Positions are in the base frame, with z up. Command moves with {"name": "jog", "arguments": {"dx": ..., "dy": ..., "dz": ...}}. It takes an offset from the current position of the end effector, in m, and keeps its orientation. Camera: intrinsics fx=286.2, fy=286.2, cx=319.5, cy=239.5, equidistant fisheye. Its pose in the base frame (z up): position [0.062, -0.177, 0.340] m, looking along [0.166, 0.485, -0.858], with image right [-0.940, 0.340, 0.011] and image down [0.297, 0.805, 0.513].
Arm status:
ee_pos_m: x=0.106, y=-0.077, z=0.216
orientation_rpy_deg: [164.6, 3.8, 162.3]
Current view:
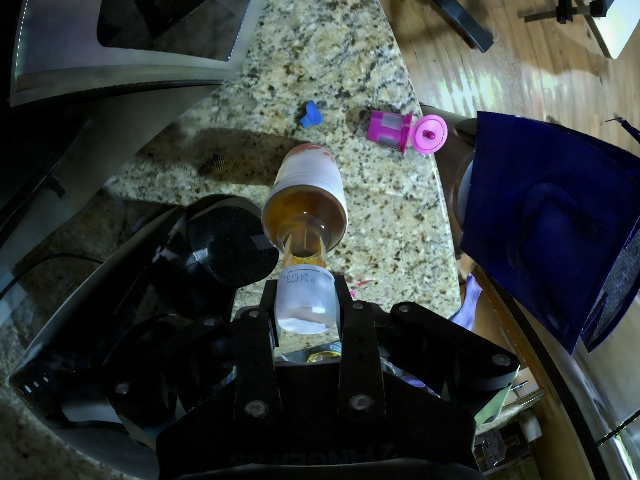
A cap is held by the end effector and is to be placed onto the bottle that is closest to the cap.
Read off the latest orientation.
[164.6, 3.8, 162.3]

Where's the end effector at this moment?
x=0.106, y=-0.077, z=0.216
